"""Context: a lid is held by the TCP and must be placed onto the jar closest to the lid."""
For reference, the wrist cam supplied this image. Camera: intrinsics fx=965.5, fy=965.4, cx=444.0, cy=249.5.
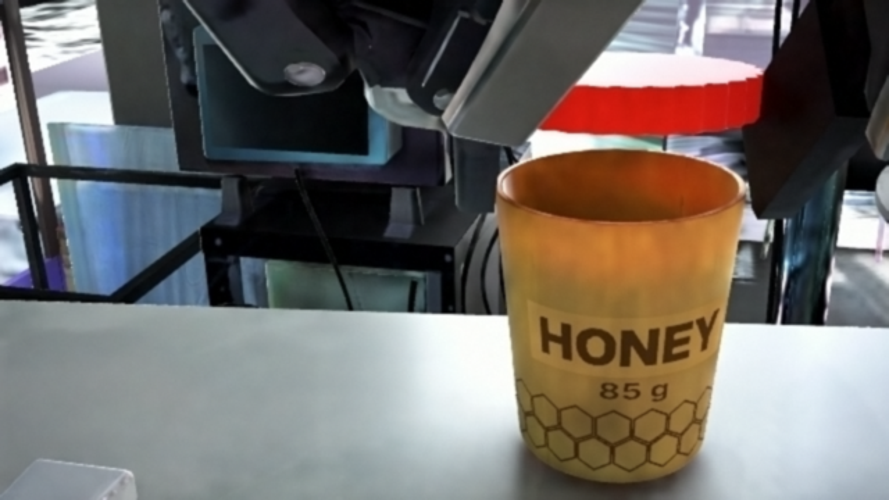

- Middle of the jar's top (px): (617, 180)
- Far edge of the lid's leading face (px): (617, 89)
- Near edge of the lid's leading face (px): (615, 136)
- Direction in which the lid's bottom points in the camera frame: [0.01, 0.95, 0.31]
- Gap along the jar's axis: 12 mm
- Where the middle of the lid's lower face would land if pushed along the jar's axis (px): (614, 174)
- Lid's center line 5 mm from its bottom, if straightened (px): (617, 82)
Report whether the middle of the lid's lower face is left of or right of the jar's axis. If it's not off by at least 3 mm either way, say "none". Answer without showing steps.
none
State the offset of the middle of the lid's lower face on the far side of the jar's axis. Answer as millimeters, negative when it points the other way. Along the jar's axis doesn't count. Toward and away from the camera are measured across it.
+4
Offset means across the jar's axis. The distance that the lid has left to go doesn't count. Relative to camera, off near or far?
Far
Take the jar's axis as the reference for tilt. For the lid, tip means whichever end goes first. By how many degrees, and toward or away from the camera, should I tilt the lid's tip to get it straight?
4 degrees, away from the camera.
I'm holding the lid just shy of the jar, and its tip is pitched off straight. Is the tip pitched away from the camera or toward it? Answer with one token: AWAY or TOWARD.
TOWARD
